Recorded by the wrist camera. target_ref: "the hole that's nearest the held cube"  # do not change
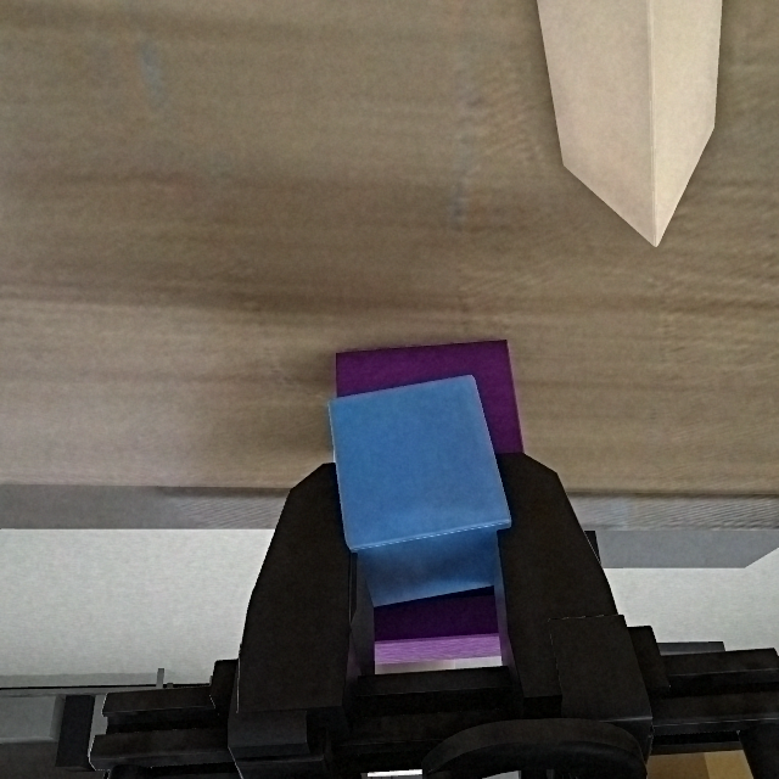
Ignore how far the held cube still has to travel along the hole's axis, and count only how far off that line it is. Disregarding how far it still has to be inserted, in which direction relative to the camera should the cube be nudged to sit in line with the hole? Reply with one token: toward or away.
away
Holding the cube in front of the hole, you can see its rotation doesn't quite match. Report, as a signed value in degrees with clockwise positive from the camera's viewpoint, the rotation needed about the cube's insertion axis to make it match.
+6 degrees
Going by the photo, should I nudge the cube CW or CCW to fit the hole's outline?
Nudge it 6° CW.
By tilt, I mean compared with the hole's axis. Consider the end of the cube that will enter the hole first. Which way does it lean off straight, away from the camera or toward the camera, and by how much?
Toward the camera, 4°
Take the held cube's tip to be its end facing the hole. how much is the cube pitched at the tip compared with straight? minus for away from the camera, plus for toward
+4°
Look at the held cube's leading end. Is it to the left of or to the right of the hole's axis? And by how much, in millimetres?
3 mm left
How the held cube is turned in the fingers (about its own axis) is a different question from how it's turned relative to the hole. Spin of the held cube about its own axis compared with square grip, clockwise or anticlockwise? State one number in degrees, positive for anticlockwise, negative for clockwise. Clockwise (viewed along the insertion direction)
6
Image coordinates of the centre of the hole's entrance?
(436, 527)
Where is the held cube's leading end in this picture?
(422, 525)
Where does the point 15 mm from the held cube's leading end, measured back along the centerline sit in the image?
(418, 491)
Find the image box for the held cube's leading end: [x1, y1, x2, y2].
[347, 449, 506, 609]
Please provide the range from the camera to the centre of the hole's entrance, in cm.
17.0 cm
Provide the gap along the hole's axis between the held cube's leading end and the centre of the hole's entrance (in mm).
12
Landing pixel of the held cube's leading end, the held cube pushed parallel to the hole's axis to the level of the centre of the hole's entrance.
(424, 544)
